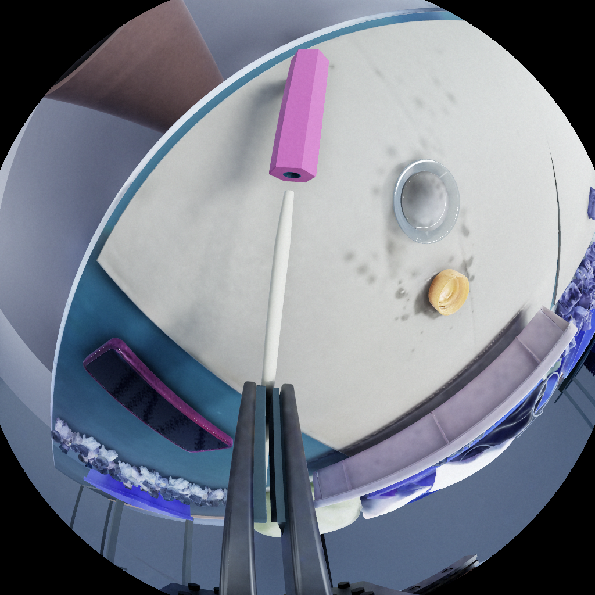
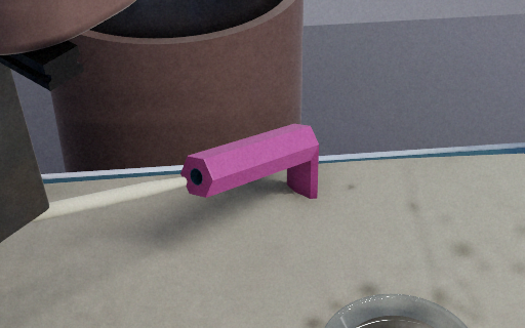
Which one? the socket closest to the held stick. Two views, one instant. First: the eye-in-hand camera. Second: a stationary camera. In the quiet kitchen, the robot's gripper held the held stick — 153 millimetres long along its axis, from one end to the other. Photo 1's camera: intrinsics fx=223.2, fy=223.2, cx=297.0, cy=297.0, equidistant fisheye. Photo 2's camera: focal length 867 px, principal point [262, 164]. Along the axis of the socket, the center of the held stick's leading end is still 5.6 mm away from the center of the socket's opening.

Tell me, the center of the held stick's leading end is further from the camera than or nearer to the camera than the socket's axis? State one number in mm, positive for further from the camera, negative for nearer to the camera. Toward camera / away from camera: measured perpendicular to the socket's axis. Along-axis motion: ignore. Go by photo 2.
0.3
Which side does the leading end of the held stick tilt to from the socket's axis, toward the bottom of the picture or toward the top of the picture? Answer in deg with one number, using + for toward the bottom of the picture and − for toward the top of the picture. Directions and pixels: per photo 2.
4
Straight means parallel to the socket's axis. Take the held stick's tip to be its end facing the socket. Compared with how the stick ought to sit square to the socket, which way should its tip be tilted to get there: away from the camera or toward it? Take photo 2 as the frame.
Toward it
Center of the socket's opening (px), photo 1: [291, 175]
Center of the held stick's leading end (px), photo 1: [289, 190]
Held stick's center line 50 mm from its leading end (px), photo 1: [271, 341]
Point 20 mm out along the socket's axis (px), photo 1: [284, 232]
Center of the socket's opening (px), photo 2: [196, 176]
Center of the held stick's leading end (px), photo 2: [184, 181]
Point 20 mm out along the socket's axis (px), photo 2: [153, 190]
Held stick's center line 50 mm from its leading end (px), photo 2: [66, 207]
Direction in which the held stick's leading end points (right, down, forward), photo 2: [0.63, -0.14, 0.76]
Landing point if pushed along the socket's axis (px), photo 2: [195, 177]
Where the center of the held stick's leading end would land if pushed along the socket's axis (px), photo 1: [291, 175]
